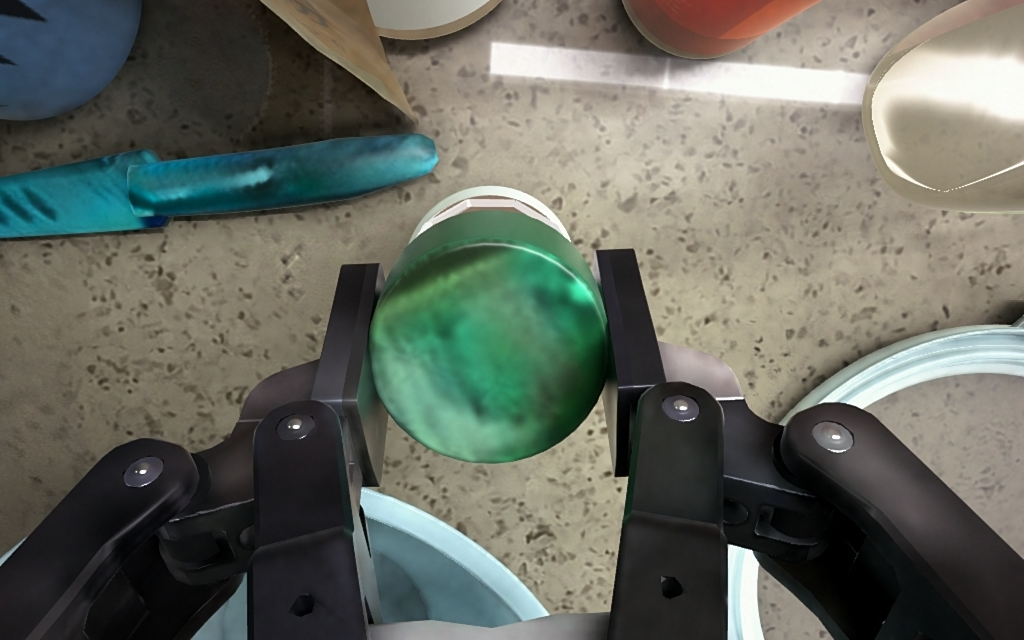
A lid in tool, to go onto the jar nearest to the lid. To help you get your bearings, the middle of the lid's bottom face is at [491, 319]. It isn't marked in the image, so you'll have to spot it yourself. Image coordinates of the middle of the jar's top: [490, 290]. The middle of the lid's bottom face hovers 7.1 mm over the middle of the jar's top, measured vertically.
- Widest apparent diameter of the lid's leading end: 219 px
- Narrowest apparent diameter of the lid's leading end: 207 px
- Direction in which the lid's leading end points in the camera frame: [-0.01, -0.38, 0.93]
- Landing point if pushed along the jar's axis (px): [491, 314]
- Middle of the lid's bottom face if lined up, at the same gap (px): [490, 294]

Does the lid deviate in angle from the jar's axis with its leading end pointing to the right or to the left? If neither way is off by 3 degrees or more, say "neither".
neither

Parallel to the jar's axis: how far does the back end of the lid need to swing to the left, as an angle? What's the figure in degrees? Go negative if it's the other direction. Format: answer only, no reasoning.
-0.7

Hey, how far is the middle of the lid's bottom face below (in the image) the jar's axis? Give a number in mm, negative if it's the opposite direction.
+4.7

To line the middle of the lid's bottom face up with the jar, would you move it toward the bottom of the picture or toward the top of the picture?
Up

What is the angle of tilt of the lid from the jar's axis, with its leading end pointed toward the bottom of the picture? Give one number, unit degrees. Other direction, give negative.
-13.6

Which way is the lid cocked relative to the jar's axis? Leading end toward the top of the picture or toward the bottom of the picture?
Up
